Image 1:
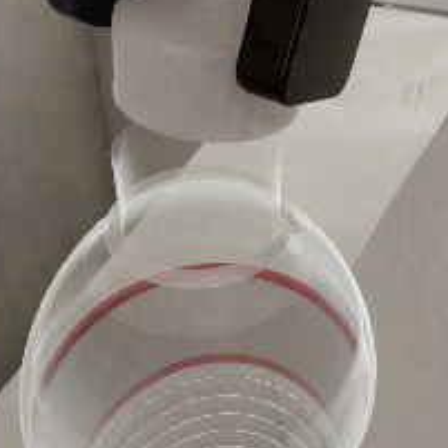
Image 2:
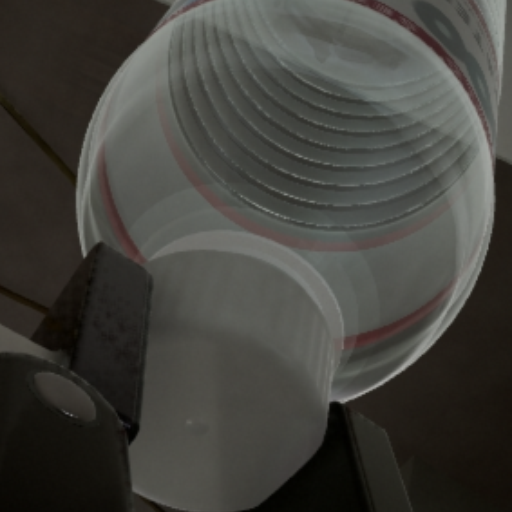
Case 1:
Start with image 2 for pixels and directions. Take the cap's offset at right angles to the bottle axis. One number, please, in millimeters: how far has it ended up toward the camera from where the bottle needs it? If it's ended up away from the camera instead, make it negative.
+8.4 mm
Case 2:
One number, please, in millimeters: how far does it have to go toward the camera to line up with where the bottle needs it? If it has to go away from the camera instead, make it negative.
-8.4 mm
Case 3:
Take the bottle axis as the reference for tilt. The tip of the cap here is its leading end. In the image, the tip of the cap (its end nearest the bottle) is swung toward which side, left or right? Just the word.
left
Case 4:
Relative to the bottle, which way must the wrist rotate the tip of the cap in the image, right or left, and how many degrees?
Right, 5 degrees
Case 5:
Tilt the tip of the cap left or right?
Right
